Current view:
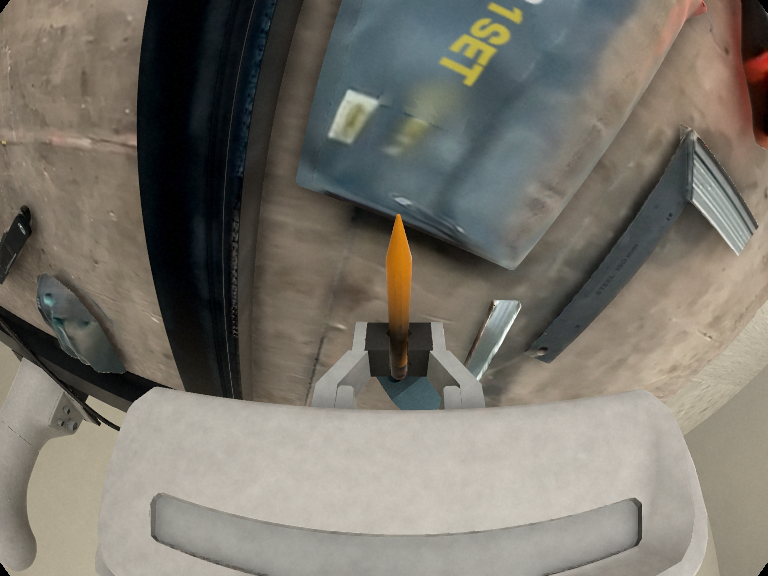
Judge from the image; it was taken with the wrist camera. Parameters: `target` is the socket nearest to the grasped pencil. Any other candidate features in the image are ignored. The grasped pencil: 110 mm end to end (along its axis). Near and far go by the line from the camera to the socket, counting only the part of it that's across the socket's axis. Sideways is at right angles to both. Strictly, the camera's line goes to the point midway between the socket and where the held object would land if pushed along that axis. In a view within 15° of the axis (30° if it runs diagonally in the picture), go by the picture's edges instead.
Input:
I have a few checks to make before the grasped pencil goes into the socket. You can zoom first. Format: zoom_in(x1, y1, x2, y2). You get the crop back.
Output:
zoom_in(330, 300, 430, 400)
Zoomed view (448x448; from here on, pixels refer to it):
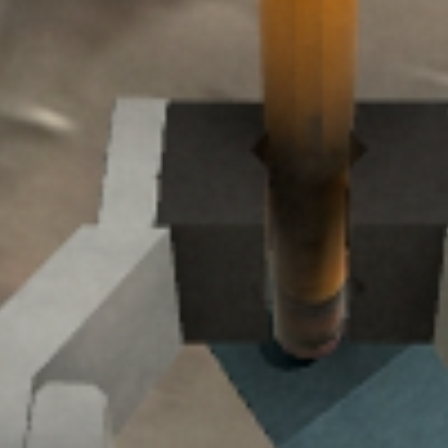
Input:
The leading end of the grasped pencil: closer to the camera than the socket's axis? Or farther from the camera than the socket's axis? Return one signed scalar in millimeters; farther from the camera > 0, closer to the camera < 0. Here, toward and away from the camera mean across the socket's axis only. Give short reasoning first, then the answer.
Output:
Leading end at (308,333), socket at (298,332)
Gap along the axis ≈ 2.8 mm
Pushed straight in, it lands at (317,344)
Its miss has a component of 21.5 px closer to the camera
Scale that way ≈ 6.03 px/mm
Offset = 21.5 / 6.03 = 3.6 mm
=> -3.6
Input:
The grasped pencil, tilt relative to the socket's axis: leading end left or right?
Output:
left
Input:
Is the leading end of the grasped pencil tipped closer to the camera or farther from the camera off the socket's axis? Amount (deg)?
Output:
24 degrees farther
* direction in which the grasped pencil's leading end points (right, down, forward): [0.04, 0.61, 0.80]
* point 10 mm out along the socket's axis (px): (263,290)
